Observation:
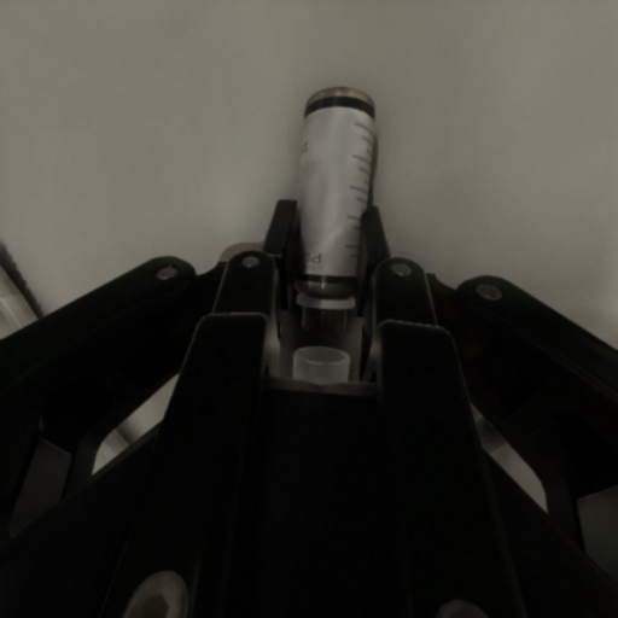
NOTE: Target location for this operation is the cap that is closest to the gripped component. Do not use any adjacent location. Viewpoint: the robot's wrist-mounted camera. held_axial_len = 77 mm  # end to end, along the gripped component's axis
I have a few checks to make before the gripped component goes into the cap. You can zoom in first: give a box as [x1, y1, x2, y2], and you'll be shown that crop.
[190, 190, 430, 430]
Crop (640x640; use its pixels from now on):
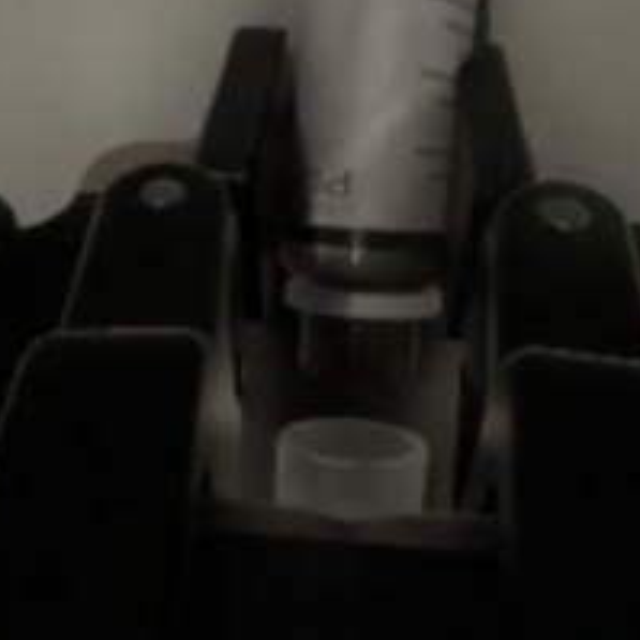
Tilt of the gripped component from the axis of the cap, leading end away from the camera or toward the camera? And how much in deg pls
0 deg
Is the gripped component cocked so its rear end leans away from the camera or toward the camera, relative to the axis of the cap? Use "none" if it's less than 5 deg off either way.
none
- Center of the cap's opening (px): [352, 440]
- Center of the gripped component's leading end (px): [357, 367]
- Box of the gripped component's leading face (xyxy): [300, 354, 414, 382]
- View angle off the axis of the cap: 71 deg
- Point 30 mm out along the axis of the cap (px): [368, 235]
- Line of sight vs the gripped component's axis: 77 deg
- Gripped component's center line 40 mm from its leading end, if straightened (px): [379, 80]
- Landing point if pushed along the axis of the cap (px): [351, 440]
